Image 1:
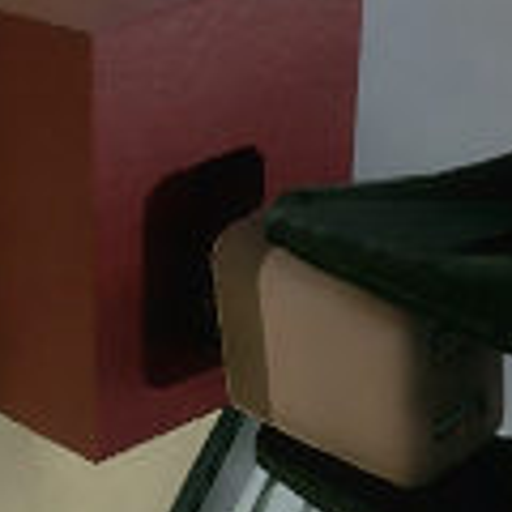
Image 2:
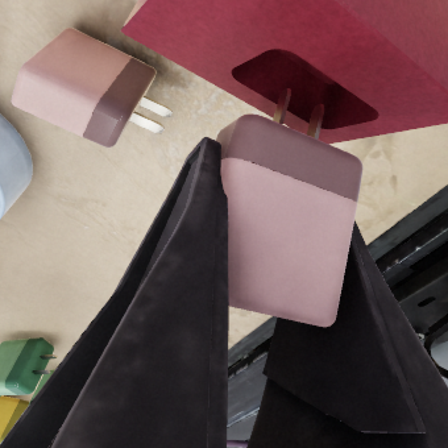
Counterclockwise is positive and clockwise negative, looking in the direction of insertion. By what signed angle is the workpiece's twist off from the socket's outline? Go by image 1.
+10.8°

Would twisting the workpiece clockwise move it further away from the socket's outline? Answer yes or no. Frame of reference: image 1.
No

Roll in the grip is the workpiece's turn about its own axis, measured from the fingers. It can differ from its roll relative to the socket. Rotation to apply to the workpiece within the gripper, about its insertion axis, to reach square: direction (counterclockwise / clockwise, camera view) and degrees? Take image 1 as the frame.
clockwise, 9.6°
